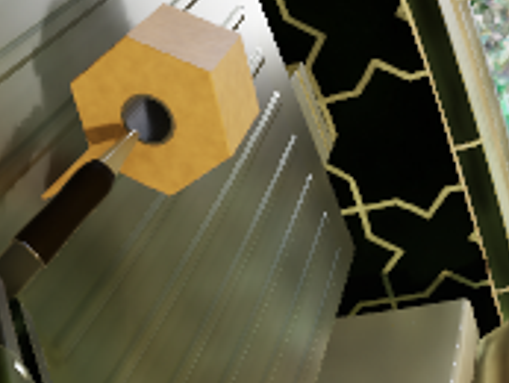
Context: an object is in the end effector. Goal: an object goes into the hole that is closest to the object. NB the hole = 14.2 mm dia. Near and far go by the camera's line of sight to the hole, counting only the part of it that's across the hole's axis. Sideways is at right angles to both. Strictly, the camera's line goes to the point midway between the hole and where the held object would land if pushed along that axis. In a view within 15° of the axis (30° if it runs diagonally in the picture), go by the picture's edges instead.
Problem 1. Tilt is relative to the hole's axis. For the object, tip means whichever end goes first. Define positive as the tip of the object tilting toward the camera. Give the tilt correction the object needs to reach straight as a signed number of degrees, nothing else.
-20.3

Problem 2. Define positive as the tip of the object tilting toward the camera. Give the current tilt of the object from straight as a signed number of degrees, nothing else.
20.3

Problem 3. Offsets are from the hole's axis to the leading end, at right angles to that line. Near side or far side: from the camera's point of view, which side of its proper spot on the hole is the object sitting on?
Far side

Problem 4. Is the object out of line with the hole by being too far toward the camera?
No

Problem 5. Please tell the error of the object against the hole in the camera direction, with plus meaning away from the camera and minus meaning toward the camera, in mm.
+2.8 mm
